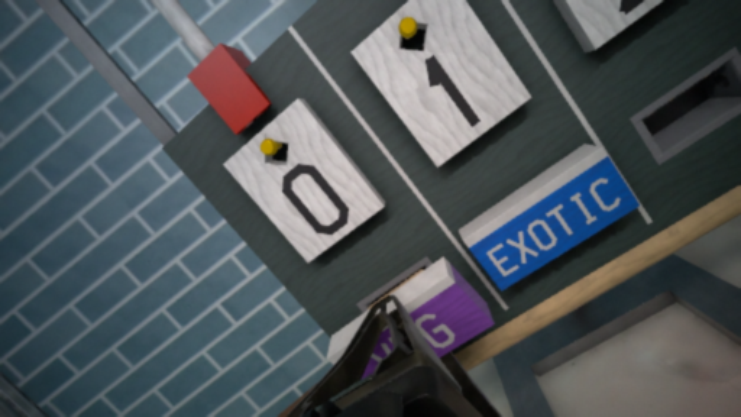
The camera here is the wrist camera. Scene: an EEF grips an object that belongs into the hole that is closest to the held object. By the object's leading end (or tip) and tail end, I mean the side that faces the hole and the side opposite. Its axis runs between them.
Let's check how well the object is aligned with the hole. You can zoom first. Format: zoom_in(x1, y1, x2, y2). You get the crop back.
zoom_in(330, 210, 480, 360)
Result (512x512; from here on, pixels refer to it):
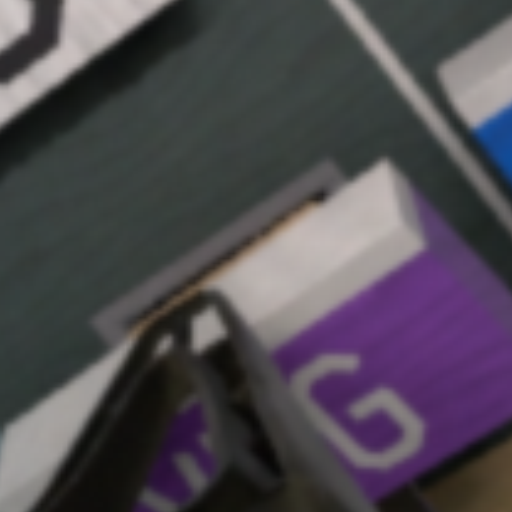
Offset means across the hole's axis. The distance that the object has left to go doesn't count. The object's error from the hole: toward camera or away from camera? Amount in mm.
Toward camera, 3.3 mm.
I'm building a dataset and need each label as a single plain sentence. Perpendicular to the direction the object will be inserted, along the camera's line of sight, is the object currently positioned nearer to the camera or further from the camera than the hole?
It is positioned nearer to the camera.
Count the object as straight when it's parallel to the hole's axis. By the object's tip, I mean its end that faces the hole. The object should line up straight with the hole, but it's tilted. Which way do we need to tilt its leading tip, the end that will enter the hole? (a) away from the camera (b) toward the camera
a
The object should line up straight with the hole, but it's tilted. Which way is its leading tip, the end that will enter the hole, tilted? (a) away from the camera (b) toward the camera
b
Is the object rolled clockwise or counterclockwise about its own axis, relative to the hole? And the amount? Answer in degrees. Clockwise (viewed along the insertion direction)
3° counterclockwise
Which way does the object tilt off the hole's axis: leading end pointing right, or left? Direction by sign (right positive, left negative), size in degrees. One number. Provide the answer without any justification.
-1
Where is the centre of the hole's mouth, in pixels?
(256, 303)
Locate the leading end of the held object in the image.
(254, 293)
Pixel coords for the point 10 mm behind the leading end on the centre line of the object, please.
(256, 331)
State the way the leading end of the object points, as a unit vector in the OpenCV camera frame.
[0.06, -0.38, 0.92]
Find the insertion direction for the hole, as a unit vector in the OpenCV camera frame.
[0.08, -0.26, 0.96]
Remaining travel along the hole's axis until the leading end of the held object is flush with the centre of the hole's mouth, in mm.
2.6 mm
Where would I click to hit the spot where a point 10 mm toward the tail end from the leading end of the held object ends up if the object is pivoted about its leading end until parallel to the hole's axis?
(255, 324)
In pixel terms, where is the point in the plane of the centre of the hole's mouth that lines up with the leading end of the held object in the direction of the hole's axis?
(254, 285)
